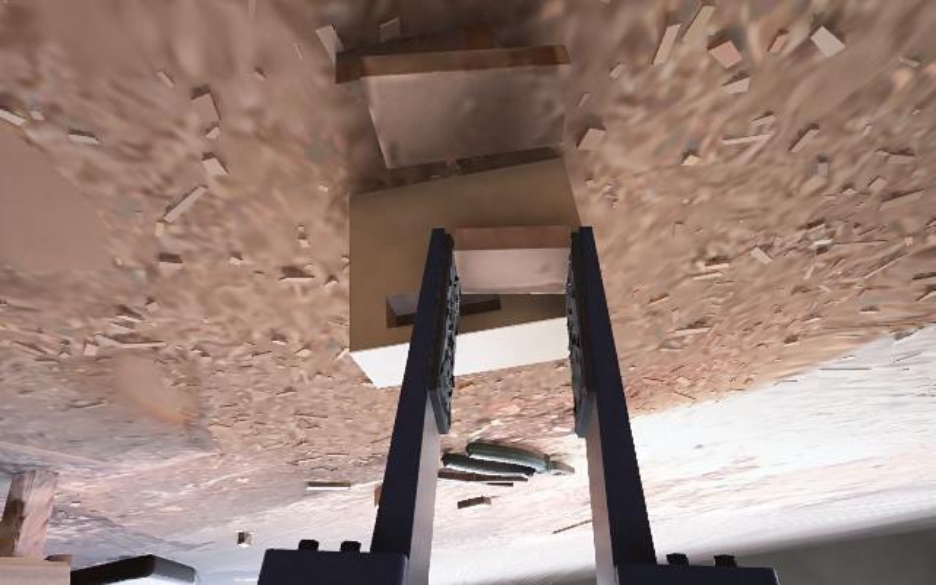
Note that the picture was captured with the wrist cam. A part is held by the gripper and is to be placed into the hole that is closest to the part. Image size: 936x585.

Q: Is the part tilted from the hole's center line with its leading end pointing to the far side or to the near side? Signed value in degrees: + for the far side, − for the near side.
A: -3

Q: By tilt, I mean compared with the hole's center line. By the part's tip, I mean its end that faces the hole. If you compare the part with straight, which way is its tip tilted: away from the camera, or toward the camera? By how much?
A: Toward the camera, 3 degrees

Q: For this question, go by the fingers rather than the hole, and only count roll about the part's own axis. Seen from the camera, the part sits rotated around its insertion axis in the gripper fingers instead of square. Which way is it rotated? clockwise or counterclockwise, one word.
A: clockwise

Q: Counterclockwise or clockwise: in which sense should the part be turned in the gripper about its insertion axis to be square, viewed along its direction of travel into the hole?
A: Counterclockwise

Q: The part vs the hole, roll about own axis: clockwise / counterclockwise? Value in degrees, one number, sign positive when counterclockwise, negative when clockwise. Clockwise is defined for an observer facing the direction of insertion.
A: -10

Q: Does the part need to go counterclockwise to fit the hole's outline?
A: Yes

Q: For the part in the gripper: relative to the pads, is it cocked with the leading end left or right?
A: Right

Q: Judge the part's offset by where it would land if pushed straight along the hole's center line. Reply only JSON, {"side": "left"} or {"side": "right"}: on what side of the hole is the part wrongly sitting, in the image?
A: {"side": "right"}

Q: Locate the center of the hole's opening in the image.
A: (442, 303)

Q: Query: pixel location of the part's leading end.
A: (513, 284)

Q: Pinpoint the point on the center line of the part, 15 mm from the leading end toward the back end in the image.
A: (509, 256)

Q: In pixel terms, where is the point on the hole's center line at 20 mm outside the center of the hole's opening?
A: (430, 271)

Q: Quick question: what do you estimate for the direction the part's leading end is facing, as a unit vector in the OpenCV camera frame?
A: [0.15, 0.54, 0.83]

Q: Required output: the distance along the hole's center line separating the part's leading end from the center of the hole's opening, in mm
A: 6

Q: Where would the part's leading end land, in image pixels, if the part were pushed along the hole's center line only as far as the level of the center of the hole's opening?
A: (514, 293)

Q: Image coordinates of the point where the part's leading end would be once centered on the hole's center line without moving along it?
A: (439, 294)
